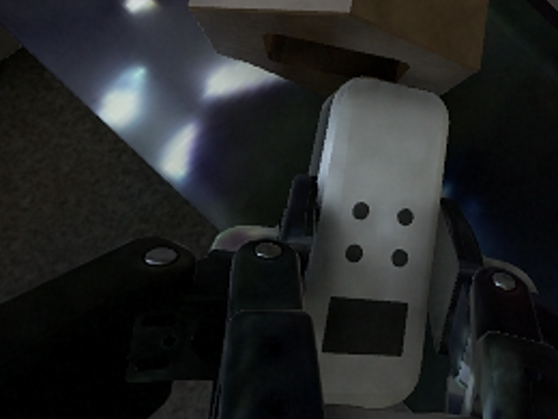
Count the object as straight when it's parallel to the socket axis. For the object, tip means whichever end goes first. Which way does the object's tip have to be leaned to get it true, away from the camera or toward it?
Toward
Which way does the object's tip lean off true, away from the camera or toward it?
Away
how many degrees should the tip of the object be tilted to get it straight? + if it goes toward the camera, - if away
+2°
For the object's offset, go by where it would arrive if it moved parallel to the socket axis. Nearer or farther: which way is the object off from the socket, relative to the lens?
Farther
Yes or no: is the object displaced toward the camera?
No
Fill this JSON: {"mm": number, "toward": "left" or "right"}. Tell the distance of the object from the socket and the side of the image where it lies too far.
{"mm": 16.2, "toward": "right"}
